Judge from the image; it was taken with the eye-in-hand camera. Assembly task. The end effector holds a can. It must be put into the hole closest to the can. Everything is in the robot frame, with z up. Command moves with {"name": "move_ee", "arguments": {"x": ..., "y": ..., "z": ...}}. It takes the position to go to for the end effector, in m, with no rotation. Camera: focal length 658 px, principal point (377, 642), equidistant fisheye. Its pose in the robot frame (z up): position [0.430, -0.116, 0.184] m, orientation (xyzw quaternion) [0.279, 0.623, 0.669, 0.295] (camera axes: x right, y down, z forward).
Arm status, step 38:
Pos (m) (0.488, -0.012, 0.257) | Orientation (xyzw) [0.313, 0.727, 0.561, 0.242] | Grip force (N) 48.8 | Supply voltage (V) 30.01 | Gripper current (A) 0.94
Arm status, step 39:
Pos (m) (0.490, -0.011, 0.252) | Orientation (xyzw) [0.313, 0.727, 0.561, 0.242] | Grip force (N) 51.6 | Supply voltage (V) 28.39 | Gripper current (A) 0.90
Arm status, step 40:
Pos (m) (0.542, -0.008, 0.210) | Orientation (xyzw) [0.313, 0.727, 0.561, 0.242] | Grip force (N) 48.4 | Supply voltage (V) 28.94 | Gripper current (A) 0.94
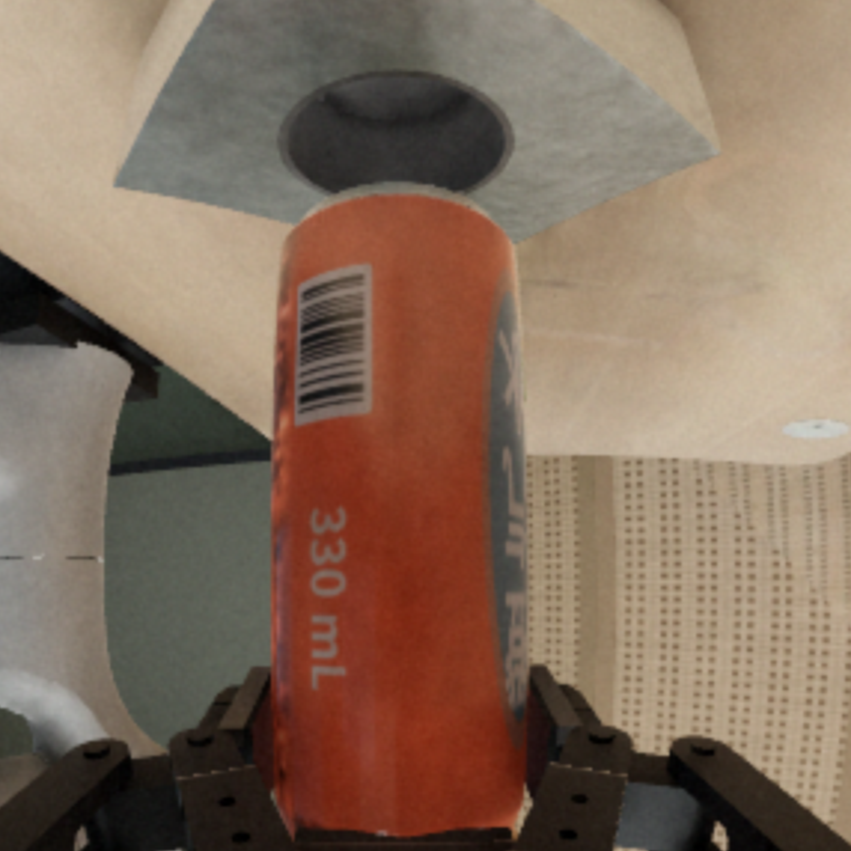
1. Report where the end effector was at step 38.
(0.488, -0.012, 0.257)

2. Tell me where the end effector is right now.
(0.542, -0.008, 0.210)
